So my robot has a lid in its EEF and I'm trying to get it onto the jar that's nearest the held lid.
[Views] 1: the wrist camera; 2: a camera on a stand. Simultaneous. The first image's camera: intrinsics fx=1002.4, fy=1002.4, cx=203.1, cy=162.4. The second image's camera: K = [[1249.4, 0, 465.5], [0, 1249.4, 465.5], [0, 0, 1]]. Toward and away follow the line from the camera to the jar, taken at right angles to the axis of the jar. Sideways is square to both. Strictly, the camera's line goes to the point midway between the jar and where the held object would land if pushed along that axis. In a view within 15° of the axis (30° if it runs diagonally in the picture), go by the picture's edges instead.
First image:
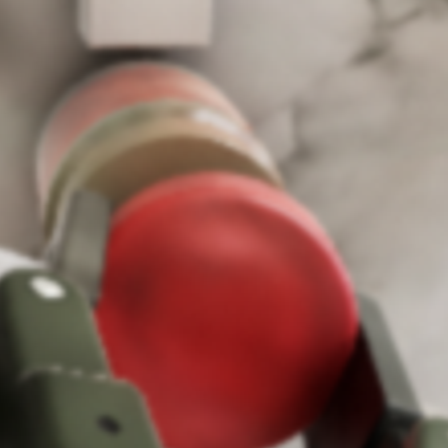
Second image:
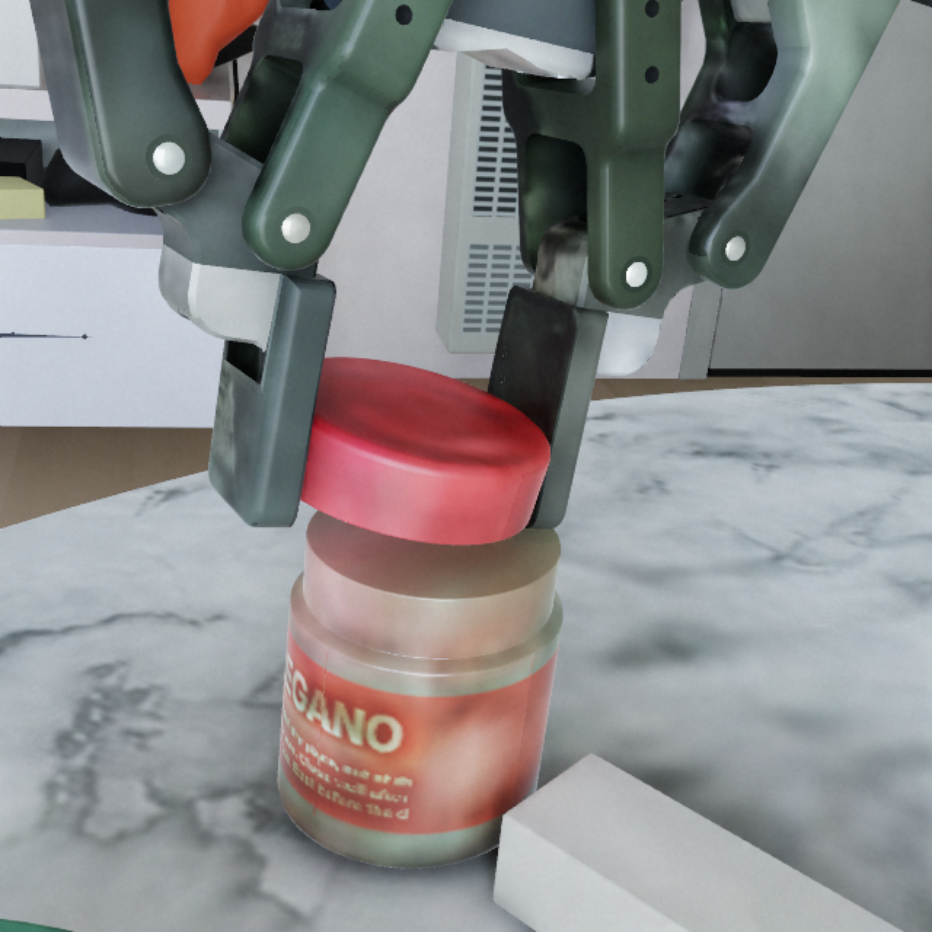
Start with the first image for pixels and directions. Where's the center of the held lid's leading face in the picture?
[213, 303]
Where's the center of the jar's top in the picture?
[180, 251]
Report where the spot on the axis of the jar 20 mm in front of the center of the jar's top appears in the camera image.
[205, 304]
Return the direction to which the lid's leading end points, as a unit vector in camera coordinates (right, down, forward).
[-0.07, -0.20, 0.98]
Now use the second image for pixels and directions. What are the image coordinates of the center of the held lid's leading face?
[396, 478]
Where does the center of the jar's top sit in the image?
[434, 533]
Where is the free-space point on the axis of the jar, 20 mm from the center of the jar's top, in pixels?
[443, 419]
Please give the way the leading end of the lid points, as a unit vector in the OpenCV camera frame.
[-0.27, 0.89, 0.37]
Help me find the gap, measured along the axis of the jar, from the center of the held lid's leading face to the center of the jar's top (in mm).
9.0 mm
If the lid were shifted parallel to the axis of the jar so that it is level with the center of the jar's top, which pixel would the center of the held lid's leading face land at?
[393, 528]
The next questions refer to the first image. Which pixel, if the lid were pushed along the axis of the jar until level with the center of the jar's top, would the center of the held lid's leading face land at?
[201, 280]
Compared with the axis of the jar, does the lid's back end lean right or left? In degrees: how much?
Left, 5°
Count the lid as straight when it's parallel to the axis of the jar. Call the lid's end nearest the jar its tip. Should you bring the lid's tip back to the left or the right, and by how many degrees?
The left, 5°
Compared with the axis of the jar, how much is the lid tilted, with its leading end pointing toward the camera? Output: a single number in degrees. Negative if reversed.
-10
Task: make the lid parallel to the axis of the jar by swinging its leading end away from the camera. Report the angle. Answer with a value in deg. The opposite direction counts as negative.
-10
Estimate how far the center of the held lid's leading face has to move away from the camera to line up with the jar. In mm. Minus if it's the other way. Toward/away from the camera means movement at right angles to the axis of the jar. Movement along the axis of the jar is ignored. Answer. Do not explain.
-6.7
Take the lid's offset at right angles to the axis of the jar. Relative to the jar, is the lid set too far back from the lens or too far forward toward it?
Too far back from the lens, 6.7 mm.
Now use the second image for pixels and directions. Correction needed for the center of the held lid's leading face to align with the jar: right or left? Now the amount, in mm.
Right, 6.8 mm
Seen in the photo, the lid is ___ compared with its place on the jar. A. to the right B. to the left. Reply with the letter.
B
